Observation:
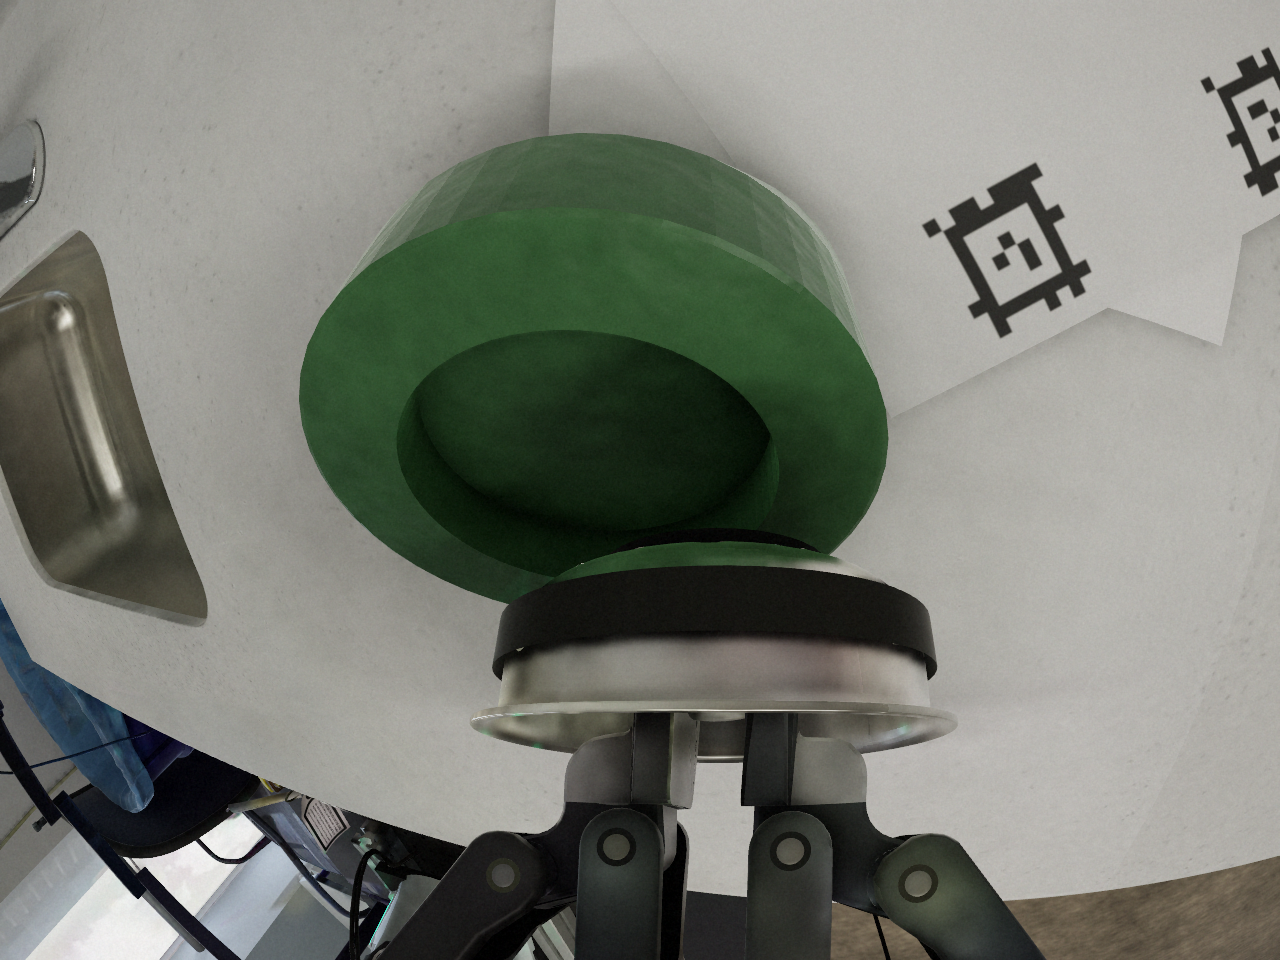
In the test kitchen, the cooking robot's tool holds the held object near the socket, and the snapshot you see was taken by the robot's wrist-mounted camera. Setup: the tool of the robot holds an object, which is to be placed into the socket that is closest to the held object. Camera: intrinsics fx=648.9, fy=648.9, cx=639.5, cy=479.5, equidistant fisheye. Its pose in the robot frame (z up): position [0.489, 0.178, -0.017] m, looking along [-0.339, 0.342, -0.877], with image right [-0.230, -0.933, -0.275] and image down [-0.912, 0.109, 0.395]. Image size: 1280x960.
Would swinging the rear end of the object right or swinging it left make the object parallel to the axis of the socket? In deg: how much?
1 degree left

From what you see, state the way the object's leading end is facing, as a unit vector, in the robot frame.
[0.62, 0.03, -0.78]

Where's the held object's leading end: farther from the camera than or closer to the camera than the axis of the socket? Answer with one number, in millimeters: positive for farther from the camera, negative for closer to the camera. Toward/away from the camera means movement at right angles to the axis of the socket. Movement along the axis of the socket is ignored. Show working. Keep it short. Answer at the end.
Leading end at (715, 575), socket at (583, 484)
Gap along the axis ≈ 18.3 mm
Pushed straight in, it lands at (713, 497)
Its miss has a component of 5.2 px farther from the camera
Scale that way ≈ 3.1 px/mm
Offset = 5.2 / 3.1 = 1.7 mm
Final answer: +1.7

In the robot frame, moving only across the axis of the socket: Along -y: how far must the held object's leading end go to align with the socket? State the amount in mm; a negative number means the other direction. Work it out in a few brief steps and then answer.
Move right ≈ -26.1 mm, along [-0.28, -0.93, -0.24]
Move farther from the camera ≈ -1.7 mm, along [-0.83, 0.36, -0.42]
y: -26.1 × -0.93 + -1.7 × 0.36 = 23.7 mm
Final answer: -23.7

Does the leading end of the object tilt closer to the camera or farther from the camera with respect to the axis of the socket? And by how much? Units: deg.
10 degrees closer

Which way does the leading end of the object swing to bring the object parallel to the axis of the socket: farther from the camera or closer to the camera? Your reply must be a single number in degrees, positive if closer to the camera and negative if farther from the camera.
-10
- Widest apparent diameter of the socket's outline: 384 px
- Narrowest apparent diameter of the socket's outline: 248 px
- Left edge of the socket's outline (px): (402, 474)
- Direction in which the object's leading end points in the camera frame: [0.05, -0.87, 0.48]
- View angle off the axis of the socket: 52 degrees
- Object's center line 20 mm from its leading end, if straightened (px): (715, 675)
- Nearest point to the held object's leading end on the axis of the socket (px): (573, 562)
